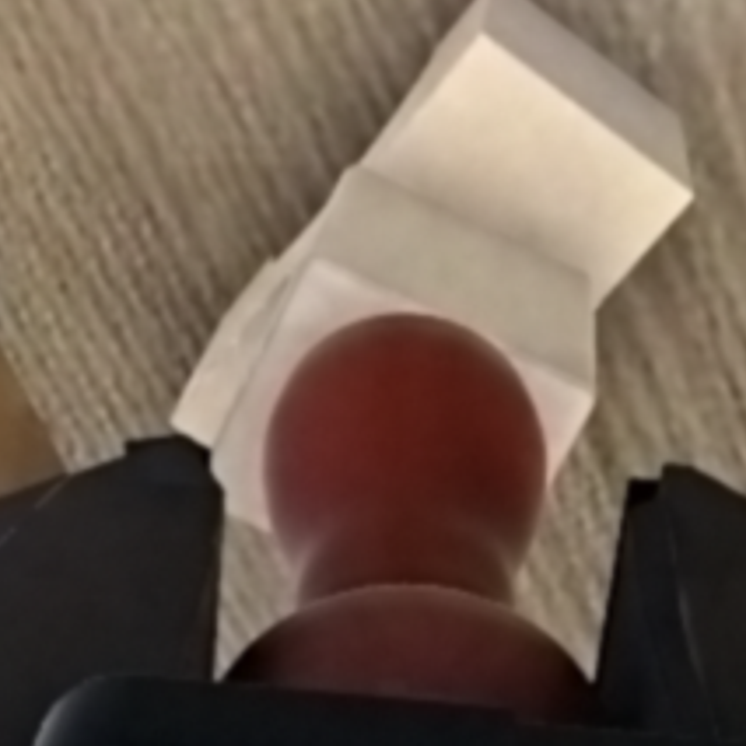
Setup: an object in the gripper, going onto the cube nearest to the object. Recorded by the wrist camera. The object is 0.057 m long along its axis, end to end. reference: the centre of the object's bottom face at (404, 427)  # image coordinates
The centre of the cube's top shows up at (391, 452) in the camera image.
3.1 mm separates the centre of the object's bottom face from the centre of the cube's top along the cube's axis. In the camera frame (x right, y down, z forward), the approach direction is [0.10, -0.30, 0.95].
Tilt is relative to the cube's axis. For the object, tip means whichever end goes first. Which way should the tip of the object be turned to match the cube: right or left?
Right
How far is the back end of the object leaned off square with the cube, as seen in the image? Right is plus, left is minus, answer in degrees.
6°
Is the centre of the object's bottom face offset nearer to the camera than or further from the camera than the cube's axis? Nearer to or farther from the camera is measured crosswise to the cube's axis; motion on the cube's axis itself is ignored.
Nearer
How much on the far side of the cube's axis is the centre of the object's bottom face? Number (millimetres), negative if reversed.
-4.5
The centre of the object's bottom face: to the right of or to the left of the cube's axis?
Right
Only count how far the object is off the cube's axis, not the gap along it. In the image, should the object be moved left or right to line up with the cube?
Left
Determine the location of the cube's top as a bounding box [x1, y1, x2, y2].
[186, 255, 607, 635]
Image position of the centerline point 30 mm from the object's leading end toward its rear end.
(404, 631)
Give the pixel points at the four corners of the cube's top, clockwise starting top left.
(308, 255), (607, 400), (469, 635), (186, 500)
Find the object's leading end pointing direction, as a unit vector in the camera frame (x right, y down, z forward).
[-0.01, -0.31, 0.95]
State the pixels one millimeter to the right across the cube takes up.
10.6
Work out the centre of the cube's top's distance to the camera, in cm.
14.9 cm
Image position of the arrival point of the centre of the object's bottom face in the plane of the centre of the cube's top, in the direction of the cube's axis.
(407, 411)
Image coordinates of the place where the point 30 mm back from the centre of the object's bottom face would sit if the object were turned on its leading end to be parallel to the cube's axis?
(360, 625)
